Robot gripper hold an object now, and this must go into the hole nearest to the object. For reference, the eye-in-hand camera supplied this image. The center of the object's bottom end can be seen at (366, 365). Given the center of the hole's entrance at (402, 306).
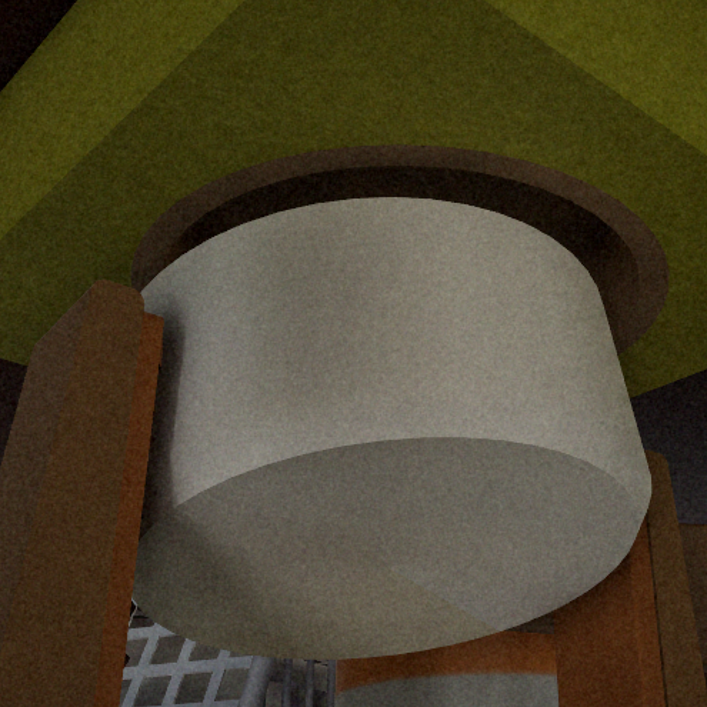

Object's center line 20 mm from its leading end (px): (385, 536)
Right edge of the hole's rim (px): (635, 309)
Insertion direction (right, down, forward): [-0.02, -0.90, 0.44]
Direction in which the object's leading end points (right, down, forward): [-0.13, -0.81, 0.57]
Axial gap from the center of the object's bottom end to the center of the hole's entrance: 8.6 mm
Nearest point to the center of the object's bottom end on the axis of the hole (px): (402, 375)
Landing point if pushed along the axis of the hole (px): (368, 294)
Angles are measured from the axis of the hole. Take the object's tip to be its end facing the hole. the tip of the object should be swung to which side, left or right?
right
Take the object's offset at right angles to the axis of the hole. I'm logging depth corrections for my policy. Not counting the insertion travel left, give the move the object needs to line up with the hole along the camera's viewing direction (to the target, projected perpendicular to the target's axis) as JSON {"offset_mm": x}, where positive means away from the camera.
{"offset_mm": 2.5}
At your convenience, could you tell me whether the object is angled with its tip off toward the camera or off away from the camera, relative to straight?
Away
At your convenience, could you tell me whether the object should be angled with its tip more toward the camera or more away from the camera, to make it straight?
Toward
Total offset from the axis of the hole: 4.6 mm
